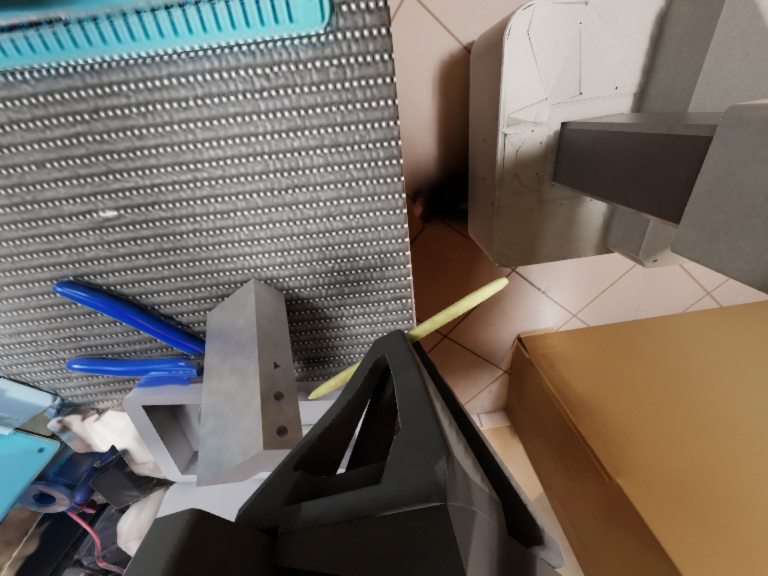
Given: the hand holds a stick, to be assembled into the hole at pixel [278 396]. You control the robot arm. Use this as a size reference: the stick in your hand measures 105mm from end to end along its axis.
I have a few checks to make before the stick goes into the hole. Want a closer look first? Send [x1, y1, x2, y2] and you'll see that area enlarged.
[250, 340, 360, 450]
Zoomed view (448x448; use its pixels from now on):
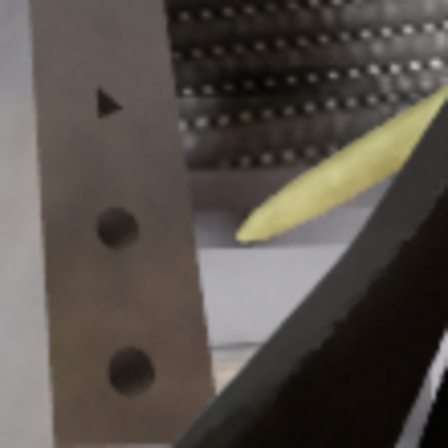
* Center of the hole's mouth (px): (118, 229)
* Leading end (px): (241, 236)
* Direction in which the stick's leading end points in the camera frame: [-0.80, 0.54, 0.25]
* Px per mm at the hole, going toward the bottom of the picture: 8.0
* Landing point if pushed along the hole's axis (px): (134, 299)
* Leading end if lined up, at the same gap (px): (221, 165)
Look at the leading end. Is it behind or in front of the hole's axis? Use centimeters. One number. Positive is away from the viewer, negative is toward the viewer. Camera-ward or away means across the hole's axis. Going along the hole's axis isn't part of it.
-0.28
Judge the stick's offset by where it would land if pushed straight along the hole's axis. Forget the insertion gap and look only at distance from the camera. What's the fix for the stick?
Move it away from the camera.
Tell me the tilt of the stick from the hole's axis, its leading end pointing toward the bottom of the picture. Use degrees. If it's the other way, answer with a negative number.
0.6
